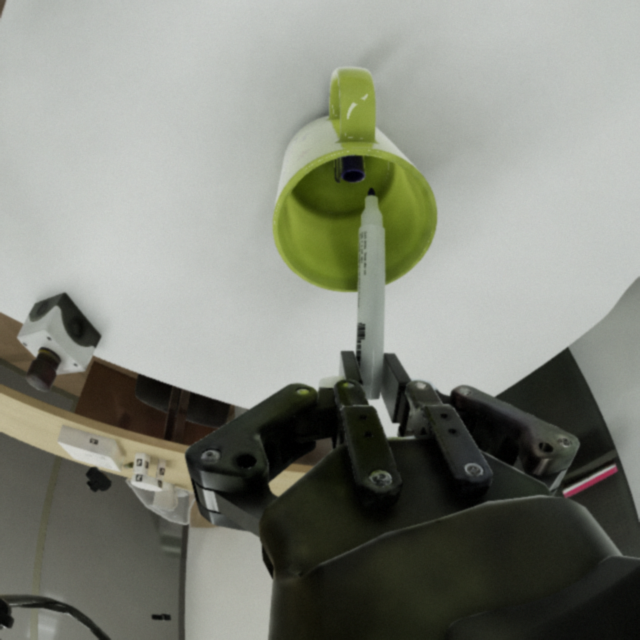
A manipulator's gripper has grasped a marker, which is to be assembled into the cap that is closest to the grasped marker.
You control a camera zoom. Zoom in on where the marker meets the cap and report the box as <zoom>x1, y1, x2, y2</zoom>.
<zoom>310, 150, 410, 250</zoom>
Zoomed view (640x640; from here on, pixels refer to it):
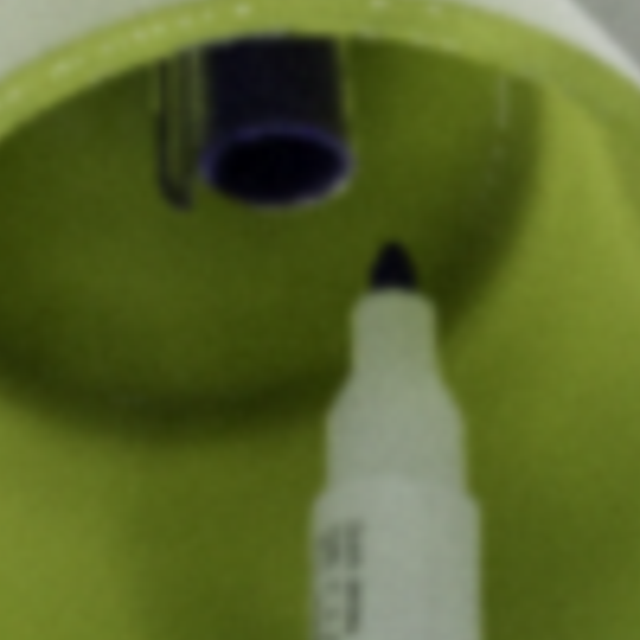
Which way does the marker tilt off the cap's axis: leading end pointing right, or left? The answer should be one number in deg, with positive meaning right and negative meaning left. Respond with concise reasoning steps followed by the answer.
Leading end at [392, 242]
30 mm back along its center line: [395, 527]
If it were straight, that would be at [418, 528]
The difference has a component of 22.4 px left
At about 11.18 px/mm, that's 22.4 / 11.18 = 2.0 mm
Its rear end leans asin(2.0 / 30) = 4° that way, so its leading end points right
Final answer: 4
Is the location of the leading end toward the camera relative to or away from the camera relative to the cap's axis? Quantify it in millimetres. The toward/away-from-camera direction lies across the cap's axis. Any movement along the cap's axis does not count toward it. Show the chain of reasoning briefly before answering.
Leading end at [392, 242], cap at [278, 170]
Gap along the axis ≈ 11.5 mm
Pushed straight in, it lands at [382, 143]
Its miss has a component of 19.8 px toward the camera
Scale that way ≈ 5.46 px/mm
Offset = 19.8 / 5.46 = 3.6 mm
Final answer: toward, 3.6 mm
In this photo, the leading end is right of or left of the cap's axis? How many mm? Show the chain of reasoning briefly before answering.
Leading end at [392, 242], cap at [278, 170]
Gap along the axis ≈ 11.5 mm
Pushed straight in, it lands at [382, 143]
Its miss has a component of 106.6 px right
Scale that way ≈ 10.25 px/mm
Offset = 106.6 / 10.25 = 10.4 mm
Final answer: right, 10.4 mm
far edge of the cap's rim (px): [282, 204]
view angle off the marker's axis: 58°
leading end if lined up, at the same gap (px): [285, 268]
